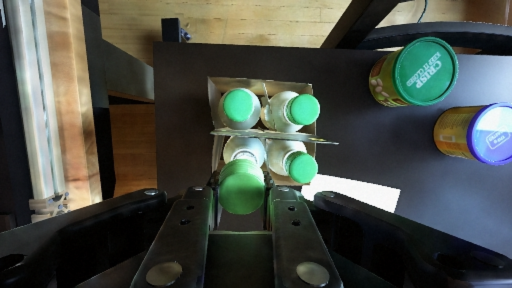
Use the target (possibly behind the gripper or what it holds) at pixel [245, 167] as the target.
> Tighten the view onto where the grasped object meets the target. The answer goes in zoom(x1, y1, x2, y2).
zoom(200, 120, 300, 220)
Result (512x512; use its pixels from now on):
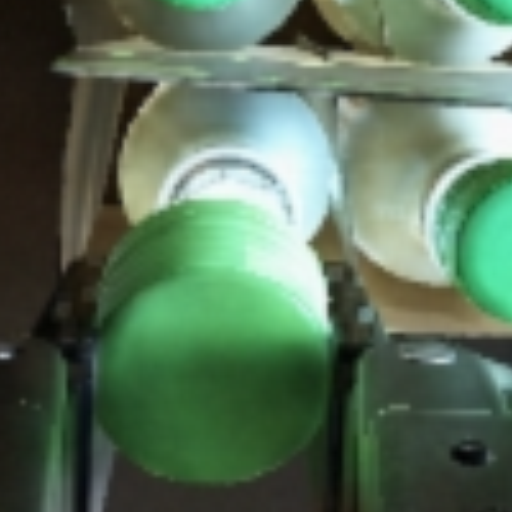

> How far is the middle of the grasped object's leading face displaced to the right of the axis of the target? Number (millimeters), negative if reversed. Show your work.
Leading end at x=213, y=301, target at x=230, y=241
Gap along the axis ≈ 53.3 mm
Pushed straight on, it lands at x=213, y=212
Its miss has a component of 17.2 px left
Scale that way ≈ 6.16 px/mm
Offset = 17.2 / 6.16 = 2.8 mm
So: -2.8

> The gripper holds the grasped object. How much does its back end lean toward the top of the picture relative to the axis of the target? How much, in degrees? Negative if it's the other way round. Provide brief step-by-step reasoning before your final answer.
Leading end at x=213, y=301
10 mm back along its center line: x=212, y=345
If it were straight, that would be at x=212, y=327
The difference has a component of 18.6 px toward the bottom of the picture
At about 9.23 px/mm, that's 18.6 / 9.23 = 2.0 mm
Its back end leans asin(2.0 / 10) = 12° that way, so its leading end points toward the top of the picture
So: -12

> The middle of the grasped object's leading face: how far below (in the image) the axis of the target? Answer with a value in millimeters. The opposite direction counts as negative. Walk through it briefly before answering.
Leading end at x=213, y=301, target at x=230, y=241
Gap along the axis ≈ 53.3 mm
Pushed straight on, it lands at x=213, y=212
Its miss has a component of 29.6 px toward the top of the picture
Scale that way ≈ 6.05 px/mm
Offset = 29.6 / 6.05 = 4.9 mm
So: -4.9

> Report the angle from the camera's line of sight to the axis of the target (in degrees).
13

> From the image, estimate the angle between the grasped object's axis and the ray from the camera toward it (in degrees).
27

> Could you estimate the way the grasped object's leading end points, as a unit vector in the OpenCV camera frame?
[-0.05, -0.31, 0.95]
